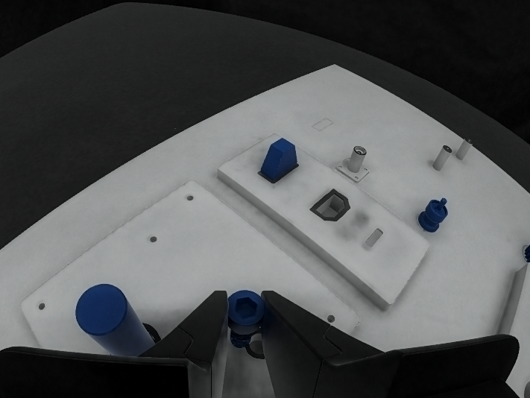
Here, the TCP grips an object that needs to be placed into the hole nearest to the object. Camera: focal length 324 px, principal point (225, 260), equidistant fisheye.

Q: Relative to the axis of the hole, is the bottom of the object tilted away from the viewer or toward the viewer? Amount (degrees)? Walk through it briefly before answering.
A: Bottom at (240, 338)
20 mm back along its center line: (243, 317)
If it were straight, that would be at (243, 320)
The difference has a component of 2.7 px away from the viewer
At about 2.76 px/mm, that's 2.7 / 2.76 = 1.0 mm
Its upper end leans asin(1.0 / 20) = 3° that way, so its bottom points toward the viewer
So: 3 degrees toward
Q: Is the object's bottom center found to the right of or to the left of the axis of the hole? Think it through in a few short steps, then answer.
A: Bottom at (240, 338), hole at (260, 343)
Gap along the axis ≈ 0.4 mm
Pushed straight in, it lands at (240, 338)
Its miss has a component of 20.6 px to the left
Scale that way ≈ 2.54 px/mm
Offset = 20.6 / 2.54 = 8.1 mm
So: left
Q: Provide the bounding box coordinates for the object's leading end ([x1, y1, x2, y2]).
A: [230, 328, 250, 347]
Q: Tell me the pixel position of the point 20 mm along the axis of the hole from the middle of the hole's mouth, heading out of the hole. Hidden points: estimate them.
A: (266, 326)
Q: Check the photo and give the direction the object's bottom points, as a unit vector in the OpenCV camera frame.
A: [-0.02, 0.56, 0.83]
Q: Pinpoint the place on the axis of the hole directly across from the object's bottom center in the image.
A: (260, 343)
